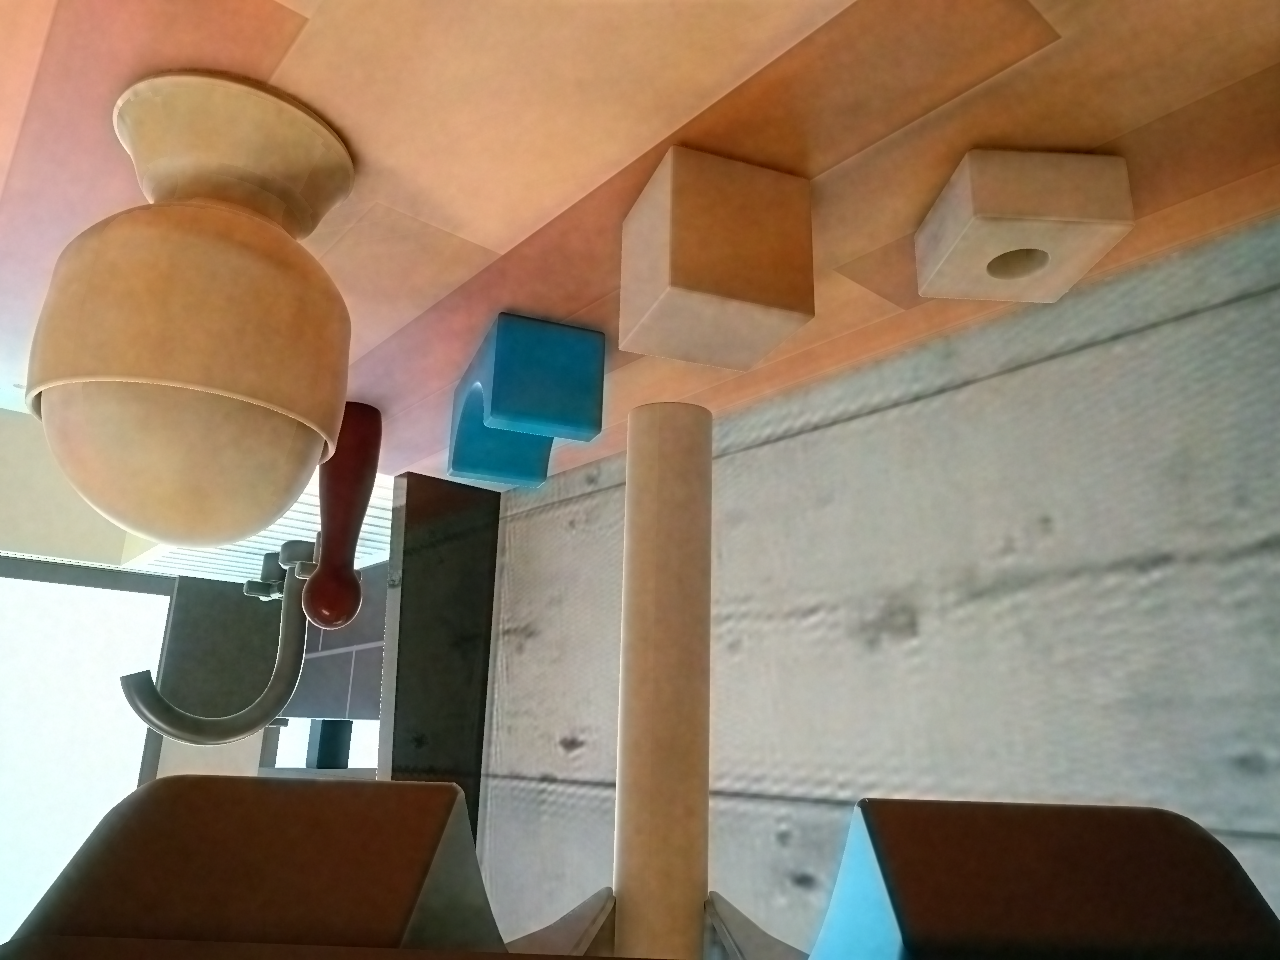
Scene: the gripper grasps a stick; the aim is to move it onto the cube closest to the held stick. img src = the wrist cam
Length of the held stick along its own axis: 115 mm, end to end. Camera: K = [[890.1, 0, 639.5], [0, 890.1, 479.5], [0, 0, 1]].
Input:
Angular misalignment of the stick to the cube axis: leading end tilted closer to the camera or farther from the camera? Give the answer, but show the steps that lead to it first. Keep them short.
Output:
If it were straight, the stick would be seen about 69° from end-on
It's seen about 74° from end-on
Its rear end leans 74 - 69 = 5° farther from the camera, so its leading end points closer to the camera
Final answer: closer
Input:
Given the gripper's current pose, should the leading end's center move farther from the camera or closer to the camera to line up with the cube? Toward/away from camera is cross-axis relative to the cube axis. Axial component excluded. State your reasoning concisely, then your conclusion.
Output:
Leading end at (670, 413), cube at (712, 334)
Gap along the axis ≈ 18.2 mm
Pushed straight on, it lands at (671, 323)
Its miss has a component of 11.8 px closer to the camera
Scale that way ≈ 2.35 px/mm
Offset = 11.8 / 2.35 = 5.0 mm
Final answer: farther
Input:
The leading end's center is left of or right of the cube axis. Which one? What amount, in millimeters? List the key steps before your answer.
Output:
Leading end at (670, 413), cube at (712, 334)
Gap along the axis ≈ 18.2 mm
Pushed straight on, it lands at (671, 323)
Its miss has a component of 40.9 px left
Scale that way ≈ 5.25 px/mm
Offset = 40.9 / 5.25 = 7.8 mm
Final answer: left, 7.8 mm
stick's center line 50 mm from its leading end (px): (667, 695)
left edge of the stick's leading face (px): (628, 413)
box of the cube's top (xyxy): [616, 286, 817, 373]
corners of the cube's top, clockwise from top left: (669, 286), (817, 317), (747, 373), (616, 350)
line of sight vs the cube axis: 64°
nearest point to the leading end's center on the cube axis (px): (712, 423)
